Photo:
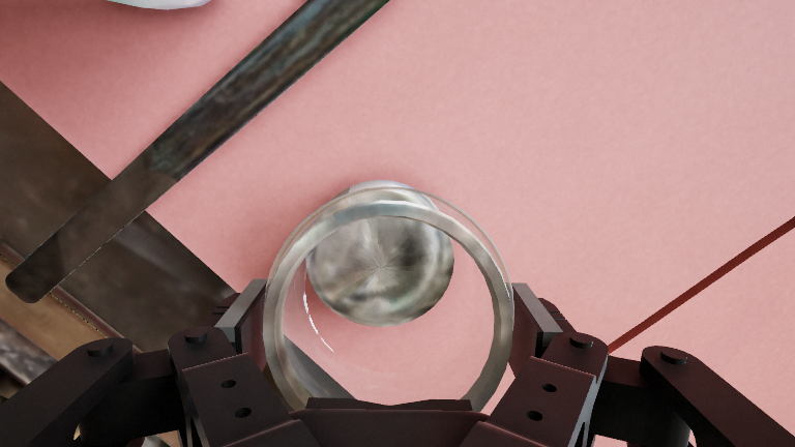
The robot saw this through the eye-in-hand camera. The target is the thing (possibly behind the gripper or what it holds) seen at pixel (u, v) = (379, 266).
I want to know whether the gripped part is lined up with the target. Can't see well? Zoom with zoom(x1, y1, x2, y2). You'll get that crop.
zoom(170, 17, 600, 447)
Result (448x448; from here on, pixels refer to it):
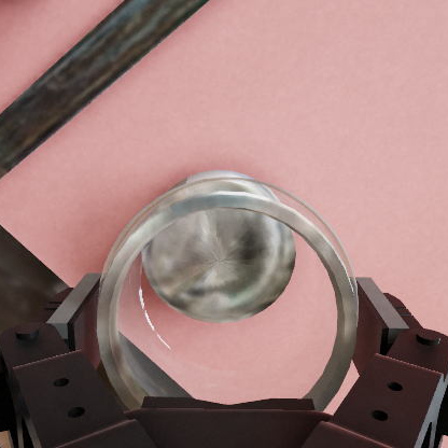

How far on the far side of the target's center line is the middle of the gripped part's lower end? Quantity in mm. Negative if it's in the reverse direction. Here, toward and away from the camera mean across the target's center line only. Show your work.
Leading end at (230, 282), target at (217, 260)
Gap along the axis ≈ 27.7 mm
Pushed straight on, it lands at (231, 253)
Its miss has a component of 7.9 px toward the camera
Scale that way ≈ 2.08 px/mm
Offset = 7.9 / 2.08 = 3.8 mm
Final answer: -3.8

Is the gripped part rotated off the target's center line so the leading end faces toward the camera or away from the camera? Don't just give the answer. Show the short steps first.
If it were straight, the gripped part would be seen about 27° from end-on
It's seen about 10° from end-on
Its rear end leans 27 - 10 = 17° toward the camera, so its leading end points away from the camera
Final answer: away
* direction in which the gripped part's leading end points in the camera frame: [0.00, -0.02, 1.00]
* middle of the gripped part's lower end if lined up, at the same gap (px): (214, 290)
